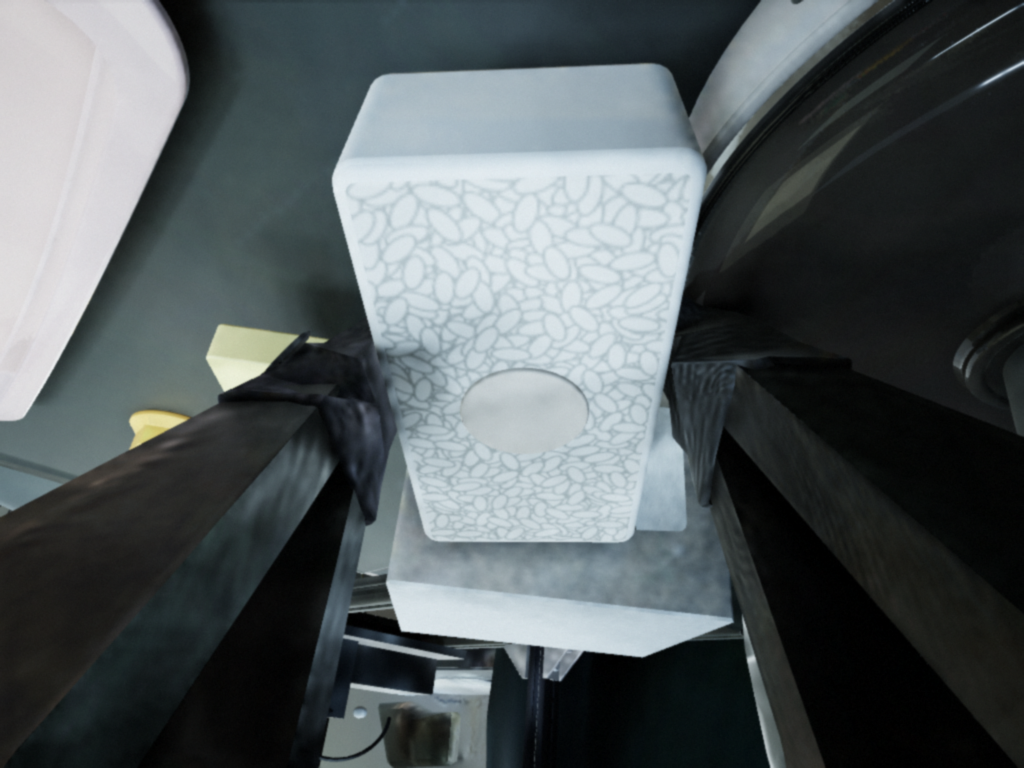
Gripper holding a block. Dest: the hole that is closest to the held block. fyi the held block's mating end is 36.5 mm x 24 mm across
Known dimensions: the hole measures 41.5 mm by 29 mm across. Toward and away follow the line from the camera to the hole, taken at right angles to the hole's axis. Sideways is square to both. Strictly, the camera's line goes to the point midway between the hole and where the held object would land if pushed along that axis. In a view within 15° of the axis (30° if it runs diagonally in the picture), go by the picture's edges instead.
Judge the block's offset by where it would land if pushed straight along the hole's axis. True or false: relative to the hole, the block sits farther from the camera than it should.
False
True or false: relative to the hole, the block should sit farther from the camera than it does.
True
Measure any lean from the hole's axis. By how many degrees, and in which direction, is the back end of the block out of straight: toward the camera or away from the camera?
9°, away from the camera
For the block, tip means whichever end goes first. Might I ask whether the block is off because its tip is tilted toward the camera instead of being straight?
Yes
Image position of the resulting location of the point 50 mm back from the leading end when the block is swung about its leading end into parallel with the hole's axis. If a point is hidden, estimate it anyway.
x=585, y=344
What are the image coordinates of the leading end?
x=530, y=489
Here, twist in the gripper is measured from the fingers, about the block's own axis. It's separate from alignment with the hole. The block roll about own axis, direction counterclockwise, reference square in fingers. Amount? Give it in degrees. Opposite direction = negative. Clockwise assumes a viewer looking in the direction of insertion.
-2
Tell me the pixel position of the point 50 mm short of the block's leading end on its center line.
x=520, y=270
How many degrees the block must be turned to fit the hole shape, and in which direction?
3° clockwise
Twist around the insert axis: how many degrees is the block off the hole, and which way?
3°, counterclockwise
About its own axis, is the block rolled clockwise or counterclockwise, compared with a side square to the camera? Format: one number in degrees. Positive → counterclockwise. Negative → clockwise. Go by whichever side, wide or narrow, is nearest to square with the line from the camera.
-2
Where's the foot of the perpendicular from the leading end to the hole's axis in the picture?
x=600, y=436
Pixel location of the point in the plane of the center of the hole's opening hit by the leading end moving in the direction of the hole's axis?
x=523, y=507
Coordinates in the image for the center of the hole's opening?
x=588, y=457
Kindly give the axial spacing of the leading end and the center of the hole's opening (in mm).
11 mm
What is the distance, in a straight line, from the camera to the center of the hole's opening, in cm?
13.6 cm
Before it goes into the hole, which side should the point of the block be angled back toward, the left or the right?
It should be angled back toward the left.
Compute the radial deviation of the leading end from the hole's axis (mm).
18 mm
